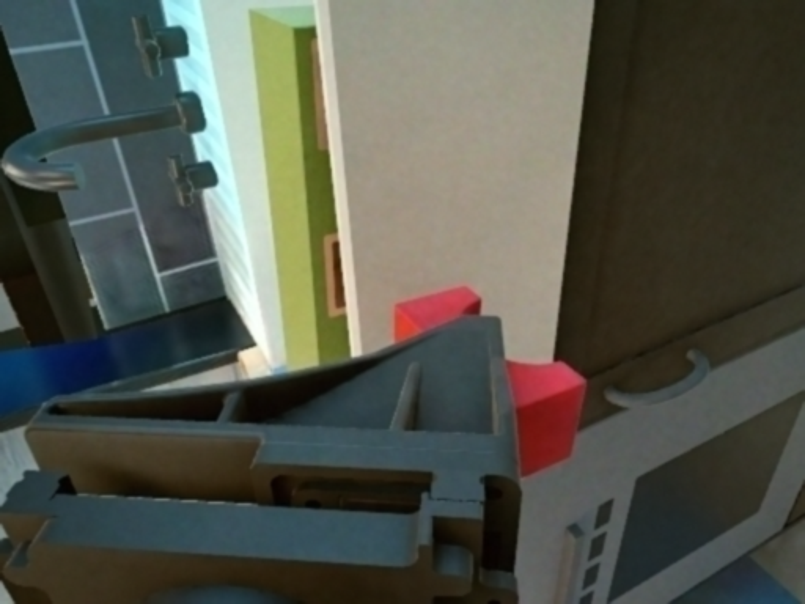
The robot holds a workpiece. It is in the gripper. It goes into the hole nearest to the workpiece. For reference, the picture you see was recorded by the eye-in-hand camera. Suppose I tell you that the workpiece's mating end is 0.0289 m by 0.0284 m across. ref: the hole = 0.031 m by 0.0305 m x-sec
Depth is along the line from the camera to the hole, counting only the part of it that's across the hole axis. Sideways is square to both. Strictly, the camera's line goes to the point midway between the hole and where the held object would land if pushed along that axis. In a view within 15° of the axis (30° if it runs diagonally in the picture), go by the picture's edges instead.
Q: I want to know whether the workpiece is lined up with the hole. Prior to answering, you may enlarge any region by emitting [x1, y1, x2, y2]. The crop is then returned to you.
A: [250, 150, 560, 460]
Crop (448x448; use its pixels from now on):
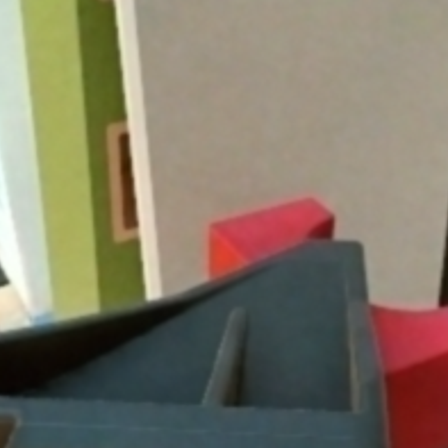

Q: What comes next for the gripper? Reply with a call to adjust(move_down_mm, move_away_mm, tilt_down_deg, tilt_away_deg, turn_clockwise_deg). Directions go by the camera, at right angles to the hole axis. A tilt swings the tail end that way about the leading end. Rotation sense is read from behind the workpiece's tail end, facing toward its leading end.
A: adjust(-0.1, 3.6, 0, 0, -1)
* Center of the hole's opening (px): [170, 172]
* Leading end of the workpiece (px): [258, 260]
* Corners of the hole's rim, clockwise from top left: [118, 133], [218, 112], [217, 206], [123, 231]
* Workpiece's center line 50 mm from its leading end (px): [385, 384]
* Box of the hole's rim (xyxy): [118, 112, 218, 231]
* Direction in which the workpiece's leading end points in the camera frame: [-0.47, -0.46, 0.75]
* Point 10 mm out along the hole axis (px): [186, 187]
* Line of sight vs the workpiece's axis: 45°
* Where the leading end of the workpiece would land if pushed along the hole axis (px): [163, 165]
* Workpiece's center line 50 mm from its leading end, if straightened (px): [384, 385]
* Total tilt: 0°
